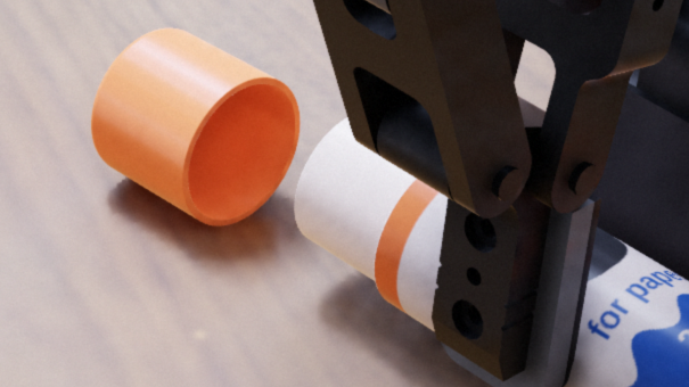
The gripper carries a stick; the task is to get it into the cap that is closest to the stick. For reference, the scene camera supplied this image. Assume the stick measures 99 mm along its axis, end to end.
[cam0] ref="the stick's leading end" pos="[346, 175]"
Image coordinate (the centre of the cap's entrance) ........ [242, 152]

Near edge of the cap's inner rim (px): [202, 130]

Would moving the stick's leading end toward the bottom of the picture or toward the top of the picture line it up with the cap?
Down

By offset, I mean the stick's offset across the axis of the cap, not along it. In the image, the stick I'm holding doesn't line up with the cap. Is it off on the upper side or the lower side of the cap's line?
upper
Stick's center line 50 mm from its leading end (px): [569, 313]
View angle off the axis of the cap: 52°
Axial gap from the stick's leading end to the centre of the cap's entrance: 22 mm

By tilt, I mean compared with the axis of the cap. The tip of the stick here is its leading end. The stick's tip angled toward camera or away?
toward

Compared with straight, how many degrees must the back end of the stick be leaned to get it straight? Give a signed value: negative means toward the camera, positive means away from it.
-3°

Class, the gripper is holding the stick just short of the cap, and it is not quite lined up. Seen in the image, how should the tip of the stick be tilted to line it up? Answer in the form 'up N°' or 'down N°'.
down 2°

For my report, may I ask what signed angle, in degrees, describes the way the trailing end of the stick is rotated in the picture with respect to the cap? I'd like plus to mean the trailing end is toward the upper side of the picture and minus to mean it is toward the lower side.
-2°
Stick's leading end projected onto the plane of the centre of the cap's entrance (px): [254, 124]
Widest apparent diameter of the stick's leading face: 146 px
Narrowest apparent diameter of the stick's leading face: 81 px
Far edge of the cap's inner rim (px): [281, 173]
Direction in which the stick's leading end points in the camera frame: [-0.69, -0.45, 0.57]
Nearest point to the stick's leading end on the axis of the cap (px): [334, 204]
